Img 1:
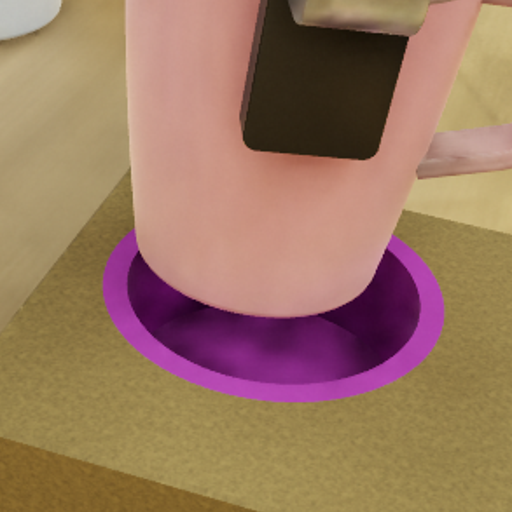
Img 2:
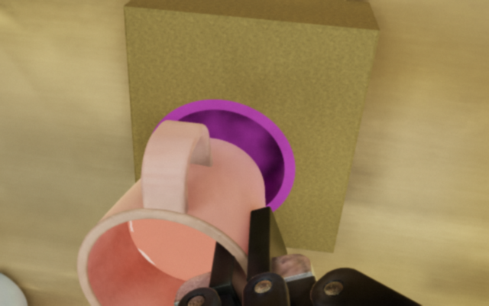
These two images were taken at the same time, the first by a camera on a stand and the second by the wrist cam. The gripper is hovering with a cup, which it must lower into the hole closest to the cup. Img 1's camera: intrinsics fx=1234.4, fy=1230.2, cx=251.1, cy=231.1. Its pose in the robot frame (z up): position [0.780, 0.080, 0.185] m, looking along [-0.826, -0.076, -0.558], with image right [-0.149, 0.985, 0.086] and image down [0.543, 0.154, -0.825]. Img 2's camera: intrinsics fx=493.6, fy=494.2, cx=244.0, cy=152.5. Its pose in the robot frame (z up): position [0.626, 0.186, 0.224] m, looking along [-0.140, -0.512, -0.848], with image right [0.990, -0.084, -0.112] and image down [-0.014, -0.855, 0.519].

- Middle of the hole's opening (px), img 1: (274, 287)
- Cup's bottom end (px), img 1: (255, 251)
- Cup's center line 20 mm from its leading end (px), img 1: (270, 163)
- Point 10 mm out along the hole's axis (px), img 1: (279, 245)
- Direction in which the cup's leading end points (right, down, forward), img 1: [-0.14, 0.85, 0.51]
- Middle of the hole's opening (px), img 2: (220, 167)
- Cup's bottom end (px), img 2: (212, 183)
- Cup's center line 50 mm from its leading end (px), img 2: (181, 257)
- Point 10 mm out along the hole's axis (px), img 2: (216, 180)
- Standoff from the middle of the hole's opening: 0.006 m
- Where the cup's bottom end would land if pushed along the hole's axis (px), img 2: (214, 176)
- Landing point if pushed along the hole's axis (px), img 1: (252, 274)
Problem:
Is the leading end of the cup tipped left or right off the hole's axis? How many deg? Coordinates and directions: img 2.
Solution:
Right, 4°
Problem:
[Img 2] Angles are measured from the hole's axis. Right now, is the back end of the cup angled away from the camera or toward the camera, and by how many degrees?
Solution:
Toward the camera, 2 degrees
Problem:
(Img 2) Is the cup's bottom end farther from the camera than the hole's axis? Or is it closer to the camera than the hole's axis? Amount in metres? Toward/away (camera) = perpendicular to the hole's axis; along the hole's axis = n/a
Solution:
Farther, 0.006 m
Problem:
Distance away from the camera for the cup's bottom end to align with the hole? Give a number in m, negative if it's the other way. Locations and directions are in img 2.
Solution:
-0.006
